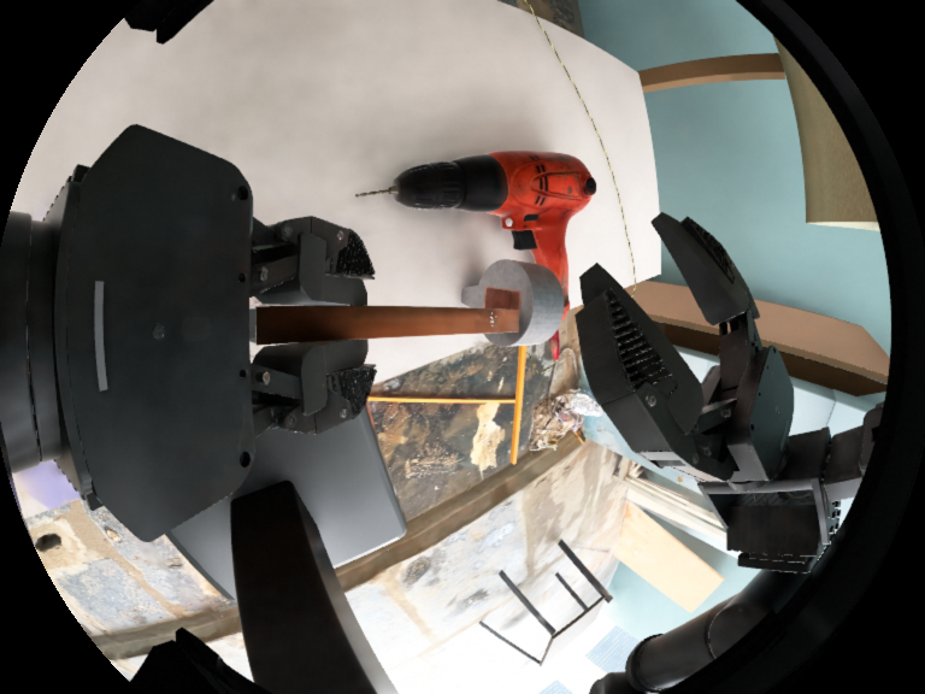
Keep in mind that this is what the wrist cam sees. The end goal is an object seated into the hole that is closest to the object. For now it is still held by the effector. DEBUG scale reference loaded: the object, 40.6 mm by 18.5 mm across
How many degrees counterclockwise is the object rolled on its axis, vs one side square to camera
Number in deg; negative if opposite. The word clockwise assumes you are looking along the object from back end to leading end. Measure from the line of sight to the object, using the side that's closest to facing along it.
-1.7
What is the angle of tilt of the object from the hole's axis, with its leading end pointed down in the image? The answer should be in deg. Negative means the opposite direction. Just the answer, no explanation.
+0.4
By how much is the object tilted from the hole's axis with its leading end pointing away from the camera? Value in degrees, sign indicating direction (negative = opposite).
+8.7
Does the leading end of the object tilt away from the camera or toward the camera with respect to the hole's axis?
away
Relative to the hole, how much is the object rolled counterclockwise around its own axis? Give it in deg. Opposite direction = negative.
+7.9
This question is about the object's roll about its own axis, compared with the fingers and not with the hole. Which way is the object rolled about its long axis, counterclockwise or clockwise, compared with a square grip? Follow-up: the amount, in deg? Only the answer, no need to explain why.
clockwise, 1.9°
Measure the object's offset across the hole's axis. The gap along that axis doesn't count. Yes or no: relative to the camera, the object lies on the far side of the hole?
No
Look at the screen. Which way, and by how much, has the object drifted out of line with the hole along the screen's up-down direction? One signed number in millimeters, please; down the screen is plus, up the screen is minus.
+15.2 mm
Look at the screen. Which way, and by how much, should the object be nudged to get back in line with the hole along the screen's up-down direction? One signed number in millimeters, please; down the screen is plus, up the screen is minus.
-15.2 mm
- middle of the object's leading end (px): (500, 320)
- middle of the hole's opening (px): (501, 302)
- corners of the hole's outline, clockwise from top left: (486, 287), (520, 292), (517, 320), (484, 312)
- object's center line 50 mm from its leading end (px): (457, 320)
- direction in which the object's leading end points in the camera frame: [0.73, -0.06, 0.68]
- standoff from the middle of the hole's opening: 6.4 mm
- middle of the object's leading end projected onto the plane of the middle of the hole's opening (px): (506, 320)
